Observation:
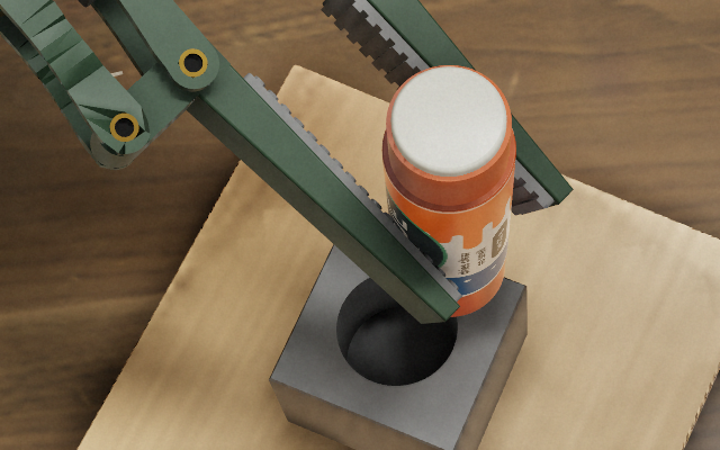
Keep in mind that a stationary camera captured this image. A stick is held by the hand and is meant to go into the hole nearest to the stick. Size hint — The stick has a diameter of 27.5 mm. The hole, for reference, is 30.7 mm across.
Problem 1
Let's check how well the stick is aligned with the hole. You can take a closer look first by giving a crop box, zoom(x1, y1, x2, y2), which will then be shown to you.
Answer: zoom(260, 30, 680, 450)
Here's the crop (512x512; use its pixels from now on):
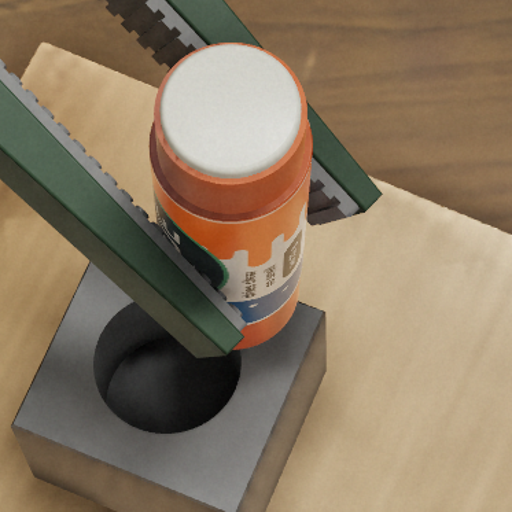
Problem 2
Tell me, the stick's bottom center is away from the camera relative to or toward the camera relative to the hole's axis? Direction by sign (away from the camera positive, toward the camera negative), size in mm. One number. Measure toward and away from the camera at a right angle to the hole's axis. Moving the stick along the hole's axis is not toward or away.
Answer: 9.1
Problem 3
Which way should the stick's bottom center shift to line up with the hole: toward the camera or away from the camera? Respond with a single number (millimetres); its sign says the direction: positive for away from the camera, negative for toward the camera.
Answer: -9.1
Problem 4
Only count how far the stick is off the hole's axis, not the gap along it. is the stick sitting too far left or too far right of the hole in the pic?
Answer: too far right
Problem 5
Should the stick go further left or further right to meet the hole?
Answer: left
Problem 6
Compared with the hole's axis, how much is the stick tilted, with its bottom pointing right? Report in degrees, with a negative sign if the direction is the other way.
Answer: -2
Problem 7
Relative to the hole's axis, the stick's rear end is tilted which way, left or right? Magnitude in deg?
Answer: Right, 2 deg
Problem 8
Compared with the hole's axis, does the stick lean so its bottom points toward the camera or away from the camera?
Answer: Away
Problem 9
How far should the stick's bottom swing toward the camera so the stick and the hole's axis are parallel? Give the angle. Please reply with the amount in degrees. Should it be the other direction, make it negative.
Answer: 4
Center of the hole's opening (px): (167, 362)
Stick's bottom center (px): (231, 285)
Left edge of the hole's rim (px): (93, 374)
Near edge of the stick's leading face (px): (242, 349)
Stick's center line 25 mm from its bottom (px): (231, 245)
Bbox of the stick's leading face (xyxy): [164, 221, 299, 350]
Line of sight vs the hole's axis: 19 deg
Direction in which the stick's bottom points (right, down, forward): [0.05, 0.32, 0.94]
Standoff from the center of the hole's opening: 14.2 mm
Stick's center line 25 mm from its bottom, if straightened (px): (226, 239)
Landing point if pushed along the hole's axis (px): (234, 309)
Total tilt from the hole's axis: 4 deg
